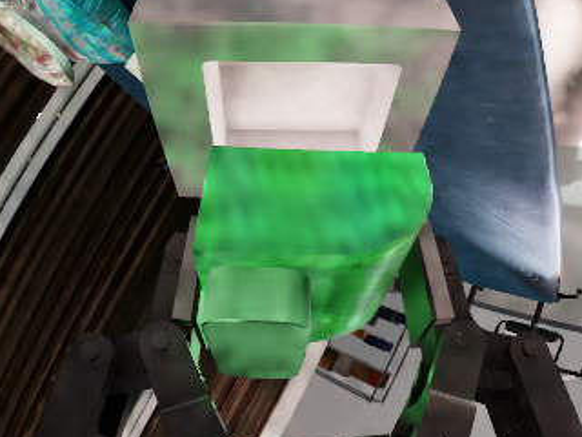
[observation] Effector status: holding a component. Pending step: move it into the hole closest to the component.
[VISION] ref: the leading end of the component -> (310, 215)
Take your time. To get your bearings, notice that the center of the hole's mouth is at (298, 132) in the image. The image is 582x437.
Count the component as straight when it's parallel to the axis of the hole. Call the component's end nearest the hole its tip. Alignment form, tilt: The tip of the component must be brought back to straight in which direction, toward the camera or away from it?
The tip must be brought back 8° toward the camera.
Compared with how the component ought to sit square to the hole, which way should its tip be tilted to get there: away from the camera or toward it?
Toward it
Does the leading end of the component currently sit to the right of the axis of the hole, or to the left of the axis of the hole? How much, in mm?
right, 3 mm
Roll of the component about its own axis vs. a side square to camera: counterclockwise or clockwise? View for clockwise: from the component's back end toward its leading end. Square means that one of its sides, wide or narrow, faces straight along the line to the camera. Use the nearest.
clockwise
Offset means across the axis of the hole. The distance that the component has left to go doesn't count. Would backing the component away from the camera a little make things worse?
Yes
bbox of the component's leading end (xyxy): [209, 141, 425, 262]
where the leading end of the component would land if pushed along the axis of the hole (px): (306, 138)
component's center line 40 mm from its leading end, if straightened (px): (316, 332)
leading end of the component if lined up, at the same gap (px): (301, 210)
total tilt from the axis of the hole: 8°
